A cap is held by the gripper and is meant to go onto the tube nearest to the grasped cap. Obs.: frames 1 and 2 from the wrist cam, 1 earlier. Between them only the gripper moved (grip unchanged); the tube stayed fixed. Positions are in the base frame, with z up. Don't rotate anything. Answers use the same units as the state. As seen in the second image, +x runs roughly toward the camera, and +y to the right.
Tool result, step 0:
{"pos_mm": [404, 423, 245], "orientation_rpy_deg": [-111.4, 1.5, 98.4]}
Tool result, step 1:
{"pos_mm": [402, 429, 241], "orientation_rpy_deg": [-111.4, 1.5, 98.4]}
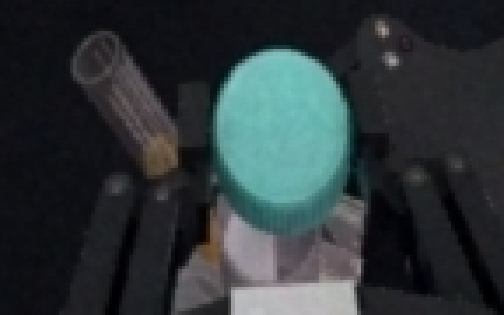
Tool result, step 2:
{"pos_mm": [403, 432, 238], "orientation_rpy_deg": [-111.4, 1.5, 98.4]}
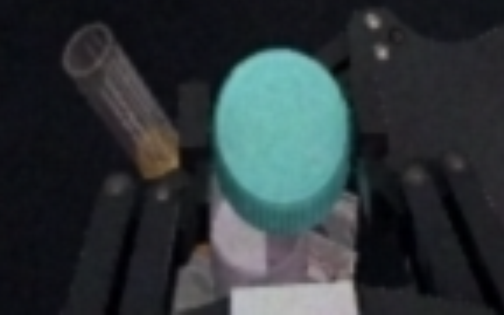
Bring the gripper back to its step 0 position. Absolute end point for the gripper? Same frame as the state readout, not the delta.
[404, 423, 245]
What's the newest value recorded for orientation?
[-111.4, 1.5, 98.4]
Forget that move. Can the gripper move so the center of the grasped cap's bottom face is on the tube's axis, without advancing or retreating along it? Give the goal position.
[405, 426, 238]
